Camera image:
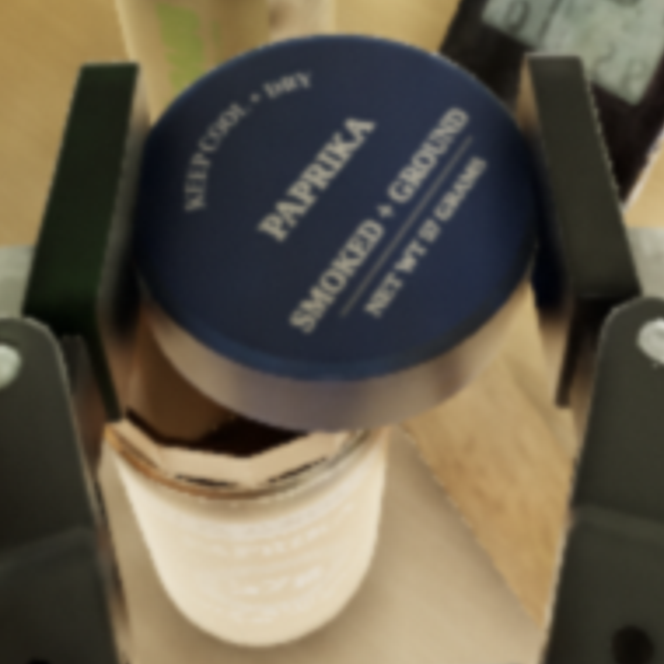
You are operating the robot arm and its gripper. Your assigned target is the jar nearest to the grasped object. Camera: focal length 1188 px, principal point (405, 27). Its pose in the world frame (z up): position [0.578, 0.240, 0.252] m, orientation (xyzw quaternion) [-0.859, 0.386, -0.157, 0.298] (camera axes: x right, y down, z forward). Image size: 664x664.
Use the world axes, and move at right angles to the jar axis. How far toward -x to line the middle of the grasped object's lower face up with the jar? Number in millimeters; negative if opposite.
9

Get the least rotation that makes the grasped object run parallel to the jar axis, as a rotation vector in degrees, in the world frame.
[2, -2, 0]

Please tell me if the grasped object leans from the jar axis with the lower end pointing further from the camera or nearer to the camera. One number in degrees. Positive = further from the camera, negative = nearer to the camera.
-3

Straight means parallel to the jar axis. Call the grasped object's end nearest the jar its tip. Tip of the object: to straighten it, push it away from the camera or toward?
Away

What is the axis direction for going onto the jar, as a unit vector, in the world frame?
[0.00, 0.00, -1.00]
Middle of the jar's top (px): (240, 296)
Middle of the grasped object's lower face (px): (336, 244)
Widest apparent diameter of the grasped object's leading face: 394 px
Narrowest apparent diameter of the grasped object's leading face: 340 px
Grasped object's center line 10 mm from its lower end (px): (335, 200)
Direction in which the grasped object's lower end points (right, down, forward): [-0.03, 0.67, 0.74]
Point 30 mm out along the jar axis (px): (222, 177)
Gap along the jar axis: 13 mm
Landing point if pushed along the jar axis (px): (336, 291)
